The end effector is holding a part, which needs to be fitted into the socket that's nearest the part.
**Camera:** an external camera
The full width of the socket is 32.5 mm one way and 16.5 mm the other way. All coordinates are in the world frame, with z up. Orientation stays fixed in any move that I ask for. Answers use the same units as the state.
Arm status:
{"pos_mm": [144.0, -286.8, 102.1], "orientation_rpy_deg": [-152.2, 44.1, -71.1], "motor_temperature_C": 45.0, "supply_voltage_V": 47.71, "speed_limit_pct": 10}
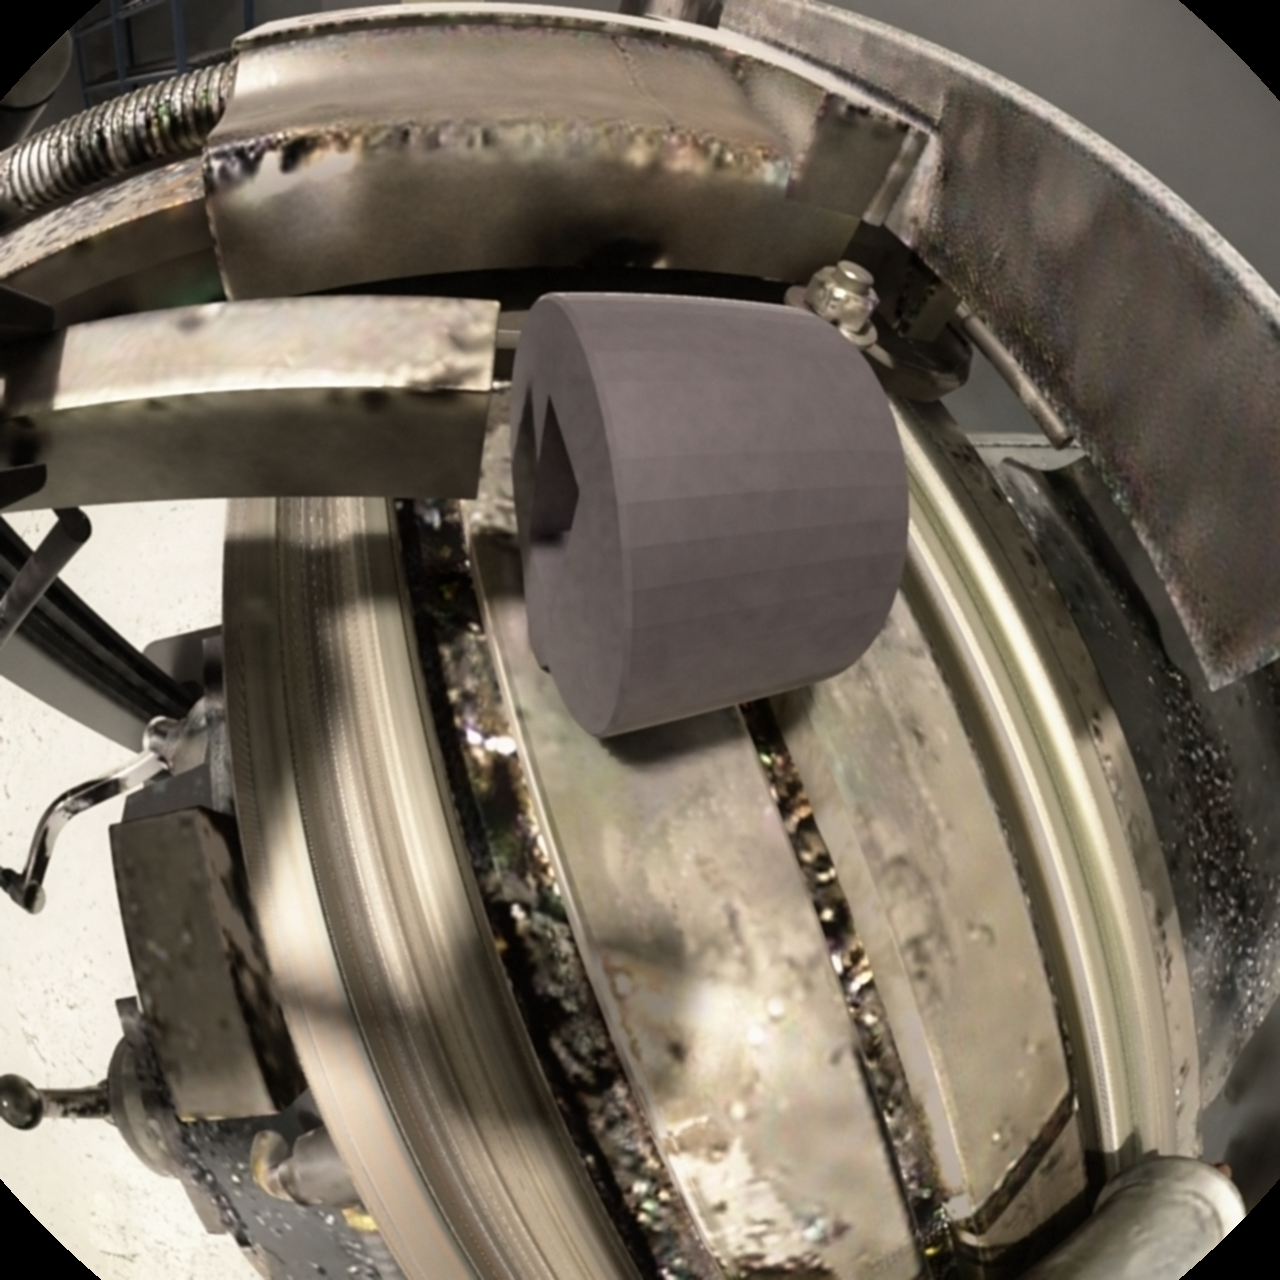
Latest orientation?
[-152.2, 44.1, -71.1]
